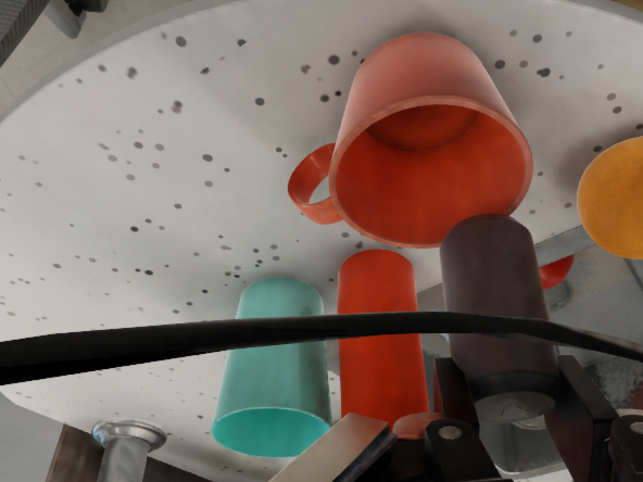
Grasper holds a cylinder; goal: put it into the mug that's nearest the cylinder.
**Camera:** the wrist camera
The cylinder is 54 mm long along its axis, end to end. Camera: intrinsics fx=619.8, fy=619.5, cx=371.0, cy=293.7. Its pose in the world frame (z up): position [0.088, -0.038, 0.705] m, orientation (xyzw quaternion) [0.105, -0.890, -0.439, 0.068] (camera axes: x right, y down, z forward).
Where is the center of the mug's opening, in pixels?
[429, 183]
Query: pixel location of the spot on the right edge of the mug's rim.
[525, 165]
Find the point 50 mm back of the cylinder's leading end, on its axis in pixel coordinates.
[508, 392]
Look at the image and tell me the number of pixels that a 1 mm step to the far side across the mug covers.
2.6
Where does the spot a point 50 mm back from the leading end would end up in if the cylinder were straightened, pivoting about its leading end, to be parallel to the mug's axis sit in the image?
[511, 384]
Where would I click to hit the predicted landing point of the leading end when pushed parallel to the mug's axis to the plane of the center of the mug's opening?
[480, 221]
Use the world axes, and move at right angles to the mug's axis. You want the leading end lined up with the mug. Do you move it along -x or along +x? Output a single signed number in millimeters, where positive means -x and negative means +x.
-20.3
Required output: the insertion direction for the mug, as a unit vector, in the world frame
[0.00, 0.00, -1.00]
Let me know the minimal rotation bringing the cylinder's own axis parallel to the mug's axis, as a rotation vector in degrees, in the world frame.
[6, 2, 0]
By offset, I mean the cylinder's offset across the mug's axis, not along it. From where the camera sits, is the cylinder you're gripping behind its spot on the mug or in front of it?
Behind
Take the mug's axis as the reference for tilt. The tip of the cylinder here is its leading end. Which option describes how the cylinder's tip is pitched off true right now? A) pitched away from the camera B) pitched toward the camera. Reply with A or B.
B
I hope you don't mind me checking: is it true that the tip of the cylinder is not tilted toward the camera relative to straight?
No
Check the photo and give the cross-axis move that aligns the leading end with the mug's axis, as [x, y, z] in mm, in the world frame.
[20.3, -11.3, 0.0]
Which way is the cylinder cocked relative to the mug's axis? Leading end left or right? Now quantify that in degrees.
right, 1°
